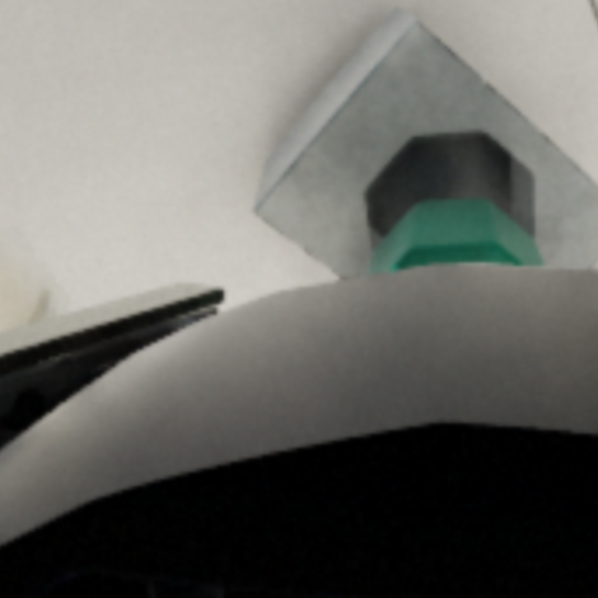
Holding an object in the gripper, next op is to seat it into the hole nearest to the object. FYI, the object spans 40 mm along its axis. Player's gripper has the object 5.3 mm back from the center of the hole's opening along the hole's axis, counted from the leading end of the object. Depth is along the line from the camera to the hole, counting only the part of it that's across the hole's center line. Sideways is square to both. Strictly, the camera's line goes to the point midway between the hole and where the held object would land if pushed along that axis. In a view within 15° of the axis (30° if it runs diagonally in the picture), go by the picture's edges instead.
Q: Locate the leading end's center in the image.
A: (455, 278)
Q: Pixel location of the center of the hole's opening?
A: (452, 216)
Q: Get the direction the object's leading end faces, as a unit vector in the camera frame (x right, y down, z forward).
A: [0.04, -0.29, 0.96]
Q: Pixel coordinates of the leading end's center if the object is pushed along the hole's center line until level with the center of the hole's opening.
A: (452, 269)
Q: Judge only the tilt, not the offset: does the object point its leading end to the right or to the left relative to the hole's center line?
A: right
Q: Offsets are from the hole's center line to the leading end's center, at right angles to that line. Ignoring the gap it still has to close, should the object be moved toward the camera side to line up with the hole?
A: Yes
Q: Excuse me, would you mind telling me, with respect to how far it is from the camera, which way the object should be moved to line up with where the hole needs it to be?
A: Nearer the camera
